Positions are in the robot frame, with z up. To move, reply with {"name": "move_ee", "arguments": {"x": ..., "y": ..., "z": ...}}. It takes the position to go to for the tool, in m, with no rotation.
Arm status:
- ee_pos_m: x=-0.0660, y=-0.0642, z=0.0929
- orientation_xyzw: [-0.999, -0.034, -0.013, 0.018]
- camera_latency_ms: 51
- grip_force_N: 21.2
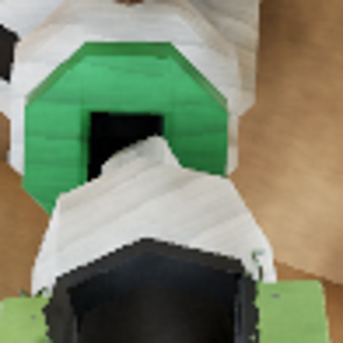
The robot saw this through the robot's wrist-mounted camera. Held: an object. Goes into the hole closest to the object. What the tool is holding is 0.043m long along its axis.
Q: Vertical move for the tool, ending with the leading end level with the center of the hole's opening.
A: {"name": "move_ee", "arguments": {"x": -0.0660, "y": -0.0642, "z": 0.0893}}
